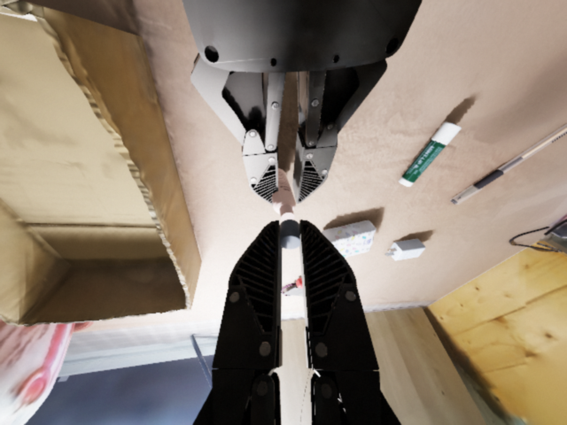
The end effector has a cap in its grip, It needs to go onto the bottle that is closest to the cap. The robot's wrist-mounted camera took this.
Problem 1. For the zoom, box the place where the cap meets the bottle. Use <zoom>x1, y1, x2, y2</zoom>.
<zoom>250, 170, 350, 270</zoom>
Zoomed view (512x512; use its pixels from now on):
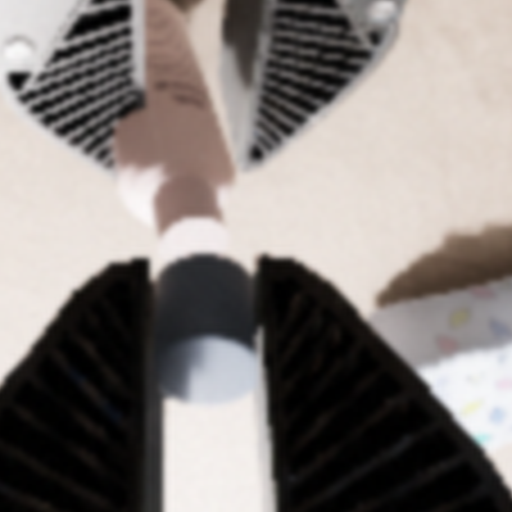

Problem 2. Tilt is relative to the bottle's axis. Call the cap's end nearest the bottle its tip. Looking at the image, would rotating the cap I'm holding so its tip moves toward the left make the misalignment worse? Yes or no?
No
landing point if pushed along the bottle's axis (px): [182, 208]
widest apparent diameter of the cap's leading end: 108 px
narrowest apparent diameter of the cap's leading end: 76 px
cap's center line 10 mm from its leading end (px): [205, 343]

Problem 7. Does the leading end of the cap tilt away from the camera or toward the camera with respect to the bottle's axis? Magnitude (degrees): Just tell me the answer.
away, 2 degrees
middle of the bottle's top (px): [194, 244]
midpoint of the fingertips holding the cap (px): [204, 313]

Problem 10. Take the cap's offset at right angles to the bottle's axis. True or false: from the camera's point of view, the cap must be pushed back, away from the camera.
True
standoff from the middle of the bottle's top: 18.2 mm
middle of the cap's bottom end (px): [204, 289]
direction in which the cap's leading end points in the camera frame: [0.01, -0.64, 0.77]
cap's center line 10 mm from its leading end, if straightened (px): [218, 342]
